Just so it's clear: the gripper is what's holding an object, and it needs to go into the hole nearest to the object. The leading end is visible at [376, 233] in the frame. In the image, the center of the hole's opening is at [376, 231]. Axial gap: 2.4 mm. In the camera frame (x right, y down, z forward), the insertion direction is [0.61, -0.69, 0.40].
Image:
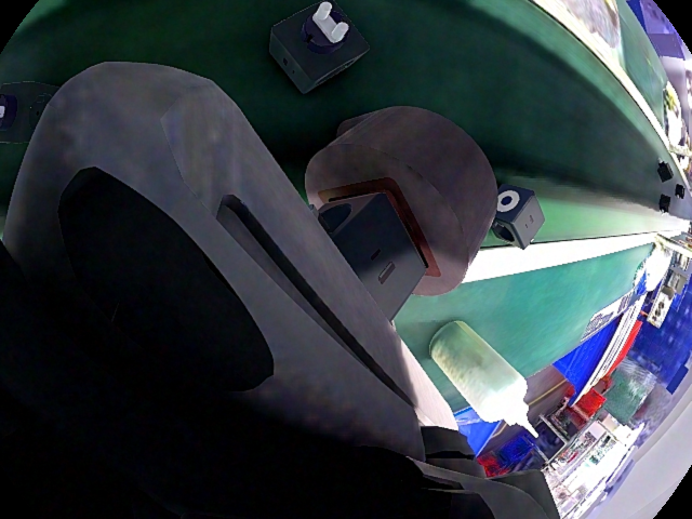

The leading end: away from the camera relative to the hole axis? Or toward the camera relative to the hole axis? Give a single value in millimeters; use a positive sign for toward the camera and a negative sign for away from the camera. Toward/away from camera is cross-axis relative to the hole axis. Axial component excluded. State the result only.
2.3

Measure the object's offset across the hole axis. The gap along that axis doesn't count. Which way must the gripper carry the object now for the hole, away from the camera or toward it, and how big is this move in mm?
Away from the camera, 2.3 mm.

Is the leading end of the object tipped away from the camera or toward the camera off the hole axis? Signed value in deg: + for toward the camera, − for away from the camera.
-1

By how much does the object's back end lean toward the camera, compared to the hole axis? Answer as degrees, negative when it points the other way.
1

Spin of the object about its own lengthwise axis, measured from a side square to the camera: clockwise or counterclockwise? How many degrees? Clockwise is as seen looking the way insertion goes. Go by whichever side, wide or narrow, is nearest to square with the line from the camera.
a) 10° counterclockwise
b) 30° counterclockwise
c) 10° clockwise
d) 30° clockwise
d

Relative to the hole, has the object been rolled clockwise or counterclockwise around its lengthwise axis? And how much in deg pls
2° counterclockwise
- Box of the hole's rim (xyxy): [326, 188, 430, 269]
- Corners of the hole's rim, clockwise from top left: [326, 198], [390, 188], [430, 269], [367, 260]
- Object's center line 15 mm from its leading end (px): [361, 248]
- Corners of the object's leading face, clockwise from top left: [328, 201], [387, 190], [428, 268], [368, 262]
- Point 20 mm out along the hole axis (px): [358, 253]
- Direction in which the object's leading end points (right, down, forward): [0.61, -0.67, 0.41]
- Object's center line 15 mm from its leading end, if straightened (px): [362, 249]
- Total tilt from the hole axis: 1°
